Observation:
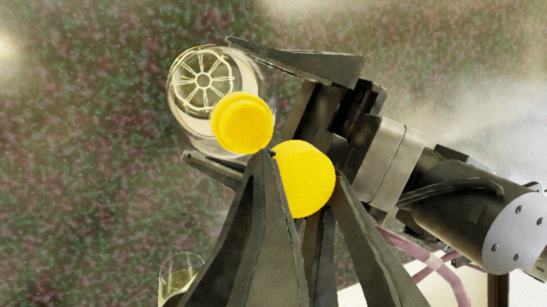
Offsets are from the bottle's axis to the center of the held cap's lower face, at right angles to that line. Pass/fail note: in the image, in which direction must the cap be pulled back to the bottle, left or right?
Left
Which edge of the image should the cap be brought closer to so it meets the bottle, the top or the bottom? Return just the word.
top
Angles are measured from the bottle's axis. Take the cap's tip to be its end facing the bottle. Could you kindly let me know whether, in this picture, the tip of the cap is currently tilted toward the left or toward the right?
The tip is tilted toward the left.
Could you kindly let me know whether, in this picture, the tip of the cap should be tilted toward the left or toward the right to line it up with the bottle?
The tip should be tilted toward the right.
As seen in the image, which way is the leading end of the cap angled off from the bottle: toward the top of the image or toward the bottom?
top
